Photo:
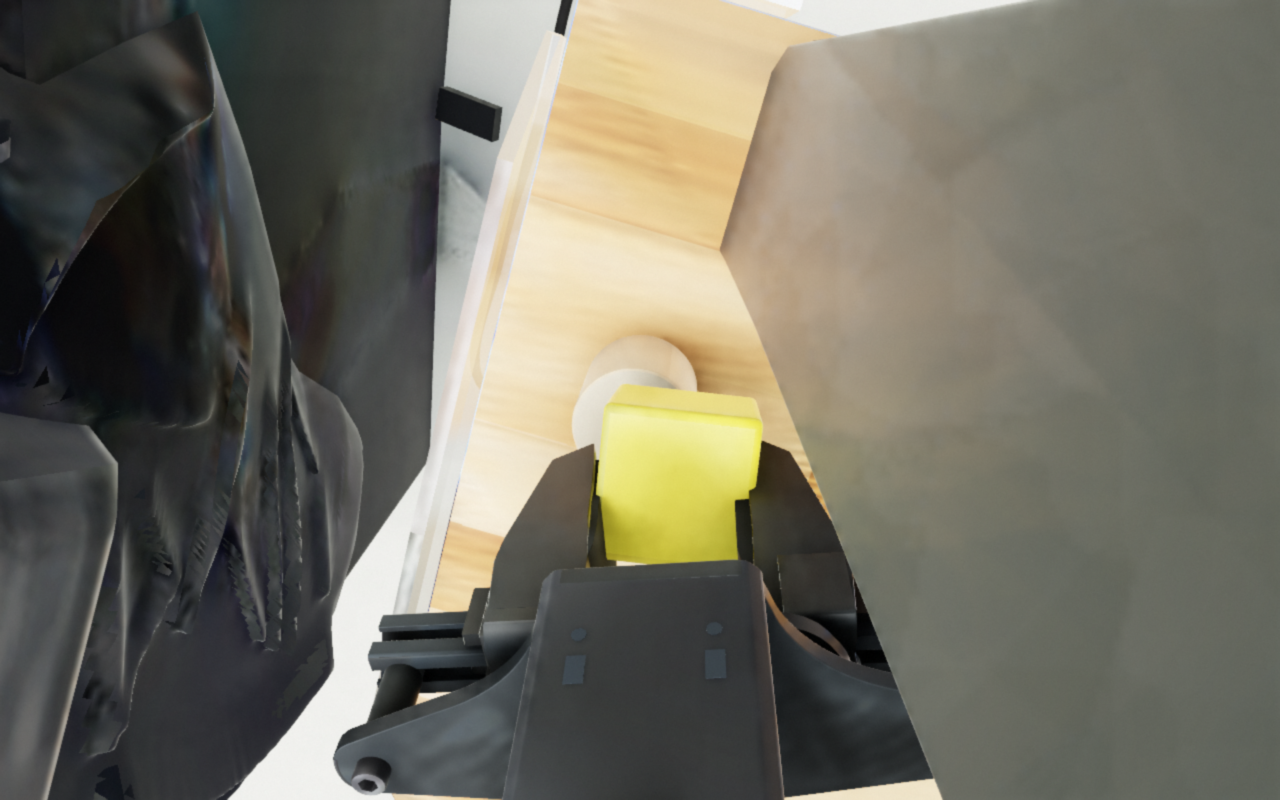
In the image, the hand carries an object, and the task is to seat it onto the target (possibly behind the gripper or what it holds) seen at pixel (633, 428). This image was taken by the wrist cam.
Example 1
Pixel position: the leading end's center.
[680, 458]
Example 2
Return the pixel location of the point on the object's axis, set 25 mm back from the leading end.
[675, 487]
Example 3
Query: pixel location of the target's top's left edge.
[571, 421]
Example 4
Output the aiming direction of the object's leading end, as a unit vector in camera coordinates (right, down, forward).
[0.08, -0.15, 0.98]
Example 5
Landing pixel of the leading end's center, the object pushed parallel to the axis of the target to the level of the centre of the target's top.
[681, 432]
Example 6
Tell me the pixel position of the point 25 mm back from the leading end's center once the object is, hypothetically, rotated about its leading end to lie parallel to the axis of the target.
[677, 510]
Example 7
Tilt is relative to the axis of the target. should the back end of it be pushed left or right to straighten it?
right
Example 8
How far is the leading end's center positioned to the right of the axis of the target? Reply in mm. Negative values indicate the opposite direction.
11.0
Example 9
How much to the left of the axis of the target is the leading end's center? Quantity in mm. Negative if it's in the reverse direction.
-11.0
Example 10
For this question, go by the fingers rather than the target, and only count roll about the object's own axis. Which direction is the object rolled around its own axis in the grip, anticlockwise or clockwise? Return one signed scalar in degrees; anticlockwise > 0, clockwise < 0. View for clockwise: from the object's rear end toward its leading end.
-10.3
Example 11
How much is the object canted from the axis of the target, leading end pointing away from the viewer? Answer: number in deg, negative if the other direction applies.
10.0
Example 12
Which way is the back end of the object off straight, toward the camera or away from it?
Toward the camera, by 10.0°.
